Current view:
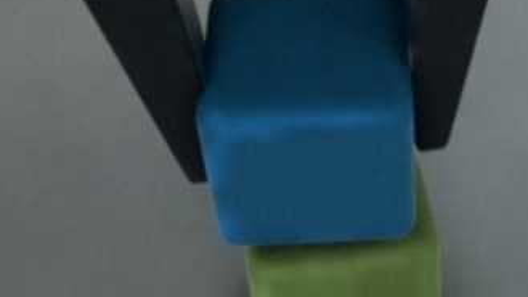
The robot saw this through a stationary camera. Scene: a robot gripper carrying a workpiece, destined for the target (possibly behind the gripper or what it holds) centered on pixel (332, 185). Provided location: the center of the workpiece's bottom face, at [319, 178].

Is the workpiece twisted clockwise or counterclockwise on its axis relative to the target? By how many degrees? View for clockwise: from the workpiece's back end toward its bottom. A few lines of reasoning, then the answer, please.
Across its bottom, its midline runs from [228, 182] to [409, 173]
Matched to the target, that would run from [228, 192] to [408, 164]
So it's rolled about 8° clockwise
Final answer: clockwise, 8°

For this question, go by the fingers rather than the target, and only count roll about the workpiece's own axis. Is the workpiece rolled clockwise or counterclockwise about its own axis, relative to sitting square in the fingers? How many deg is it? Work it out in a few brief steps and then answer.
Across its bottom, its midline runs from [228, 182] to [409, 173]
Square in the fingers, that would run from [228, 191] to [408, 165]
So it's rolled about 7° clockwise
Final answer: clockwise, 7°

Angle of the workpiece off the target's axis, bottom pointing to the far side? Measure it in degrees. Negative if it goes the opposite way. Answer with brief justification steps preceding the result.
Bottom at [319, 178]
20 mm back along its center line: [308, 77]
If it were straight, that would be at [308, 69]
The difference has a component of 8.1 px to the near side
At about 4.78 px/mm, that's 8.1 / 4.78 = 1.7 mm
Its back end leans asin(1.7 / 20) = 5° that way, so its bottom points to the far side
Final answer: 5

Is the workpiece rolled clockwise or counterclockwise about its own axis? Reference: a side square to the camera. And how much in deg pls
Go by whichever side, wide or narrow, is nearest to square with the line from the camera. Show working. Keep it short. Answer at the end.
Across its bottom, its midline runs from [228, 182] to [409, 173]
Square to the camera, that would run from [228, 188] to [409, 167]
So it's rolled about 5° clockwise
Final answer: clockwise, 5°
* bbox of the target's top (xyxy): [236, 117, 437, 264]
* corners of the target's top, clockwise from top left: [236, 140], [405, 117], [437, 234], [250, 264]
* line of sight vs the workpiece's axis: 41°
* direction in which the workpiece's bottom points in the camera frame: [-0.02, 0.71, 0.70]
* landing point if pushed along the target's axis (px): [320, 184]
